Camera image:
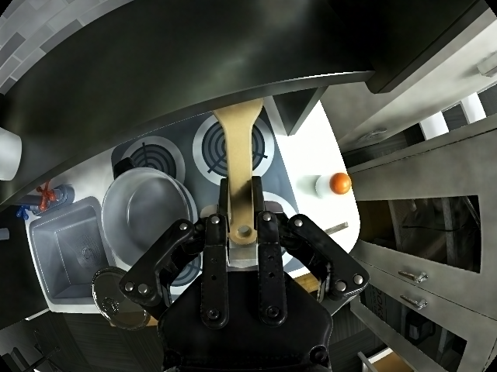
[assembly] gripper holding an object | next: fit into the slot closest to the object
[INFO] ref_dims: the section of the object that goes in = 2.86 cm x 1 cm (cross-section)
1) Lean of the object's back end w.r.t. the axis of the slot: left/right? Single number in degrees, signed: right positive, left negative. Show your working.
Leading end at [244, 242]
50 mm back along its center line: [240, 192]
If it were straight, that would be at [241, 192]
The difference has a component of 0.6 px left
At about 1.27 px/mm, that's 0.6 / 1.27 = 0.5 mm
Its back end leans asin(0.5 / 50) = 1° that way, so its leading end points right
So: -1
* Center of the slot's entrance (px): [246, 242]
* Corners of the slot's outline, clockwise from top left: [228, 238], [263, 236], [264, 246], [227, 248]
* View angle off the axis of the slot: 51°
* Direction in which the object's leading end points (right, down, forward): [0.04, 0.92, 0.38]
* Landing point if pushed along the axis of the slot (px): [244, 244]
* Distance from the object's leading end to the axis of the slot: 3.1 mm
